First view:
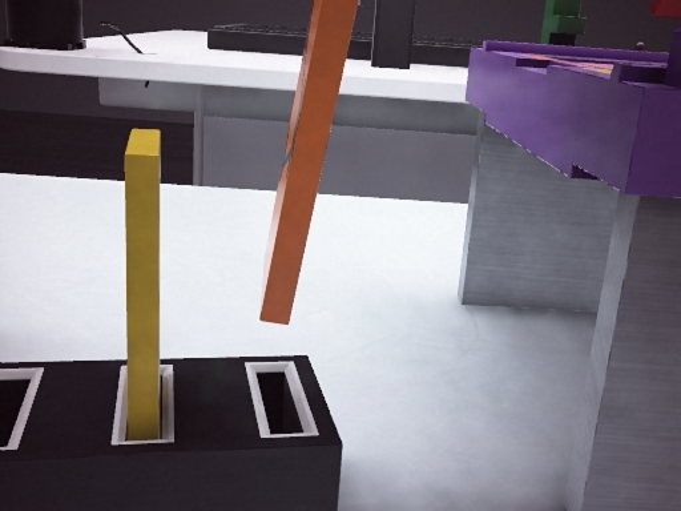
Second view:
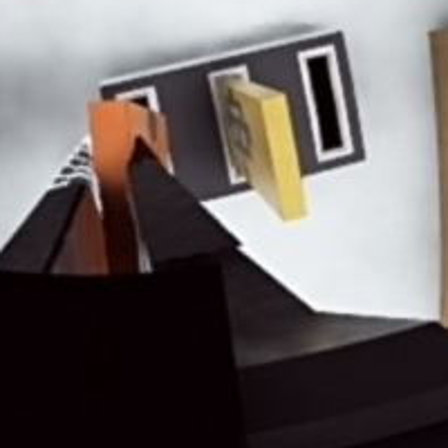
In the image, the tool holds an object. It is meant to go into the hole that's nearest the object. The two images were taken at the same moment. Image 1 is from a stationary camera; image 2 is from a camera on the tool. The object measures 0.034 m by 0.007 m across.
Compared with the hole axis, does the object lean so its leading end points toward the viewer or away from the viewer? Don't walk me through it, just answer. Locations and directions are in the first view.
Away
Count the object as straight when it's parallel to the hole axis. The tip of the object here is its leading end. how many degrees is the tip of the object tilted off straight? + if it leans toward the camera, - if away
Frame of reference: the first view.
-9°
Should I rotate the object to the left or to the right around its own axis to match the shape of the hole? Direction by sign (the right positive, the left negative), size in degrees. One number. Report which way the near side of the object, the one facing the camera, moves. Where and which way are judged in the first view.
7
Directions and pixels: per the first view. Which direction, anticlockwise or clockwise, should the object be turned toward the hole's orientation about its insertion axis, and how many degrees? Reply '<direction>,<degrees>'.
anticlockwise,7
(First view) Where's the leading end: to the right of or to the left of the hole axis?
Left
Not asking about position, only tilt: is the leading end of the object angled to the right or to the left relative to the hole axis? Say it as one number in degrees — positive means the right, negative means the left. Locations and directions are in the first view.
-8
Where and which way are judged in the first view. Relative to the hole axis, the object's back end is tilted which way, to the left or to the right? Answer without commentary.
Right
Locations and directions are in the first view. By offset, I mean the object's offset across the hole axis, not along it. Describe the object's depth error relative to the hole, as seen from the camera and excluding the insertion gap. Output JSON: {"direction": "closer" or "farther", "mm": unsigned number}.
{"direction": "farther", "mm": 2.4}
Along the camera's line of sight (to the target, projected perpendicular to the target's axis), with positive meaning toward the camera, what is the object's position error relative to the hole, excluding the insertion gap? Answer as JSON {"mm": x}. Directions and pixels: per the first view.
{"mm": -2.4}
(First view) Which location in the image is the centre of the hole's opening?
x=278, y=395
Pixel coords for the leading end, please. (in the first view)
x=275, y=288
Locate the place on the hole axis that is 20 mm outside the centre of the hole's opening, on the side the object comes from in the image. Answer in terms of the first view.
x=282, y=325
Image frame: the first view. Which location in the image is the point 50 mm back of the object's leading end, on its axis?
x=313, y=99
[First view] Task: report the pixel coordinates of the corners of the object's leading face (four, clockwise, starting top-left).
x=264, y=256, x=289, y=260, x=288, y=326, x=259, y=321
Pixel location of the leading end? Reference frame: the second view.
x=158, y=169
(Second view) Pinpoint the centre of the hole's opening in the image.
x=147, y=146
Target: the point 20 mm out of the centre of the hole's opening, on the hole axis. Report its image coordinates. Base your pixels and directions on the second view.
x=149, y=157
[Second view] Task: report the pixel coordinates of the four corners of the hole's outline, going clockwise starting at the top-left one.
x=121, y=98, x=150, y=92, x=172, y=193, x=144, y=199
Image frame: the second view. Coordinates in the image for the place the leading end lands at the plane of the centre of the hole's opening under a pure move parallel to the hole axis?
x=153, y=152
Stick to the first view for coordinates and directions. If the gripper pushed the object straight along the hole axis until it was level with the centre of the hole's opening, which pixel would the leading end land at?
x=270, y=391
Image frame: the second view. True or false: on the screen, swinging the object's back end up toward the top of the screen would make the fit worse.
True
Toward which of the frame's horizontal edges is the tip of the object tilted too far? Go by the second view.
Toward the bottom edge
